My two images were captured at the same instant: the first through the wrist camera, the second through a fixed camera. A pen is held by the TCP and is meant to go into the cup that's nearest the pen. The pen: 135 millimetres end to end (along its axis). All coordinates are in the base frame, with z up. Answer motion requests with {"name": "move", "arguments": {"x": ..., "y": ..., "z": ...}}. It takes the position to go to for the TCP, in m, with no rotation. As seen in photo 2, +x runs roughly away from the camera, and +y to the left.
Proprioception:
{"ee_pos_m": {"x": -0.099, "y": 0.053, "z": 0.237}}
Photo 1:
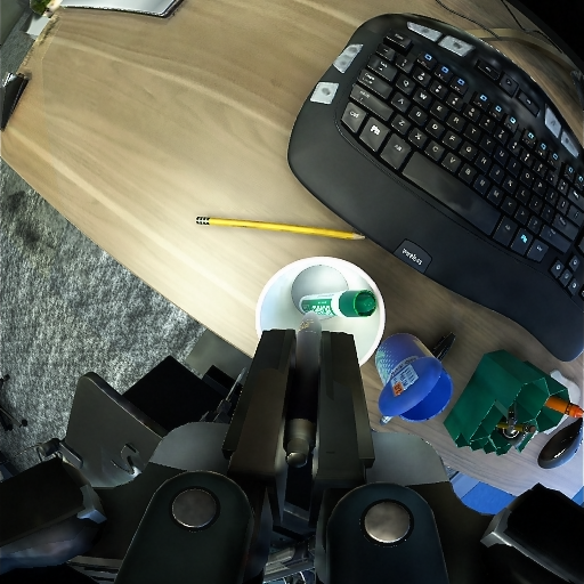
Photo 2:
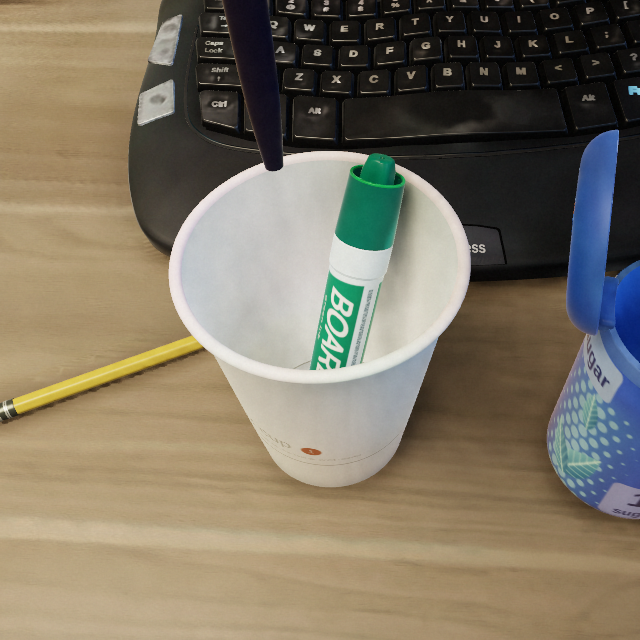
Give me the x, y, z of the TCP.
{"x": -0.099, "y": 0.053, "z": 0.237}

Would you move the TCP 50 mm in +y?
{"name": "move", "arguments": {"x": -0.099, "y": 0.103, "z": 0.237}}
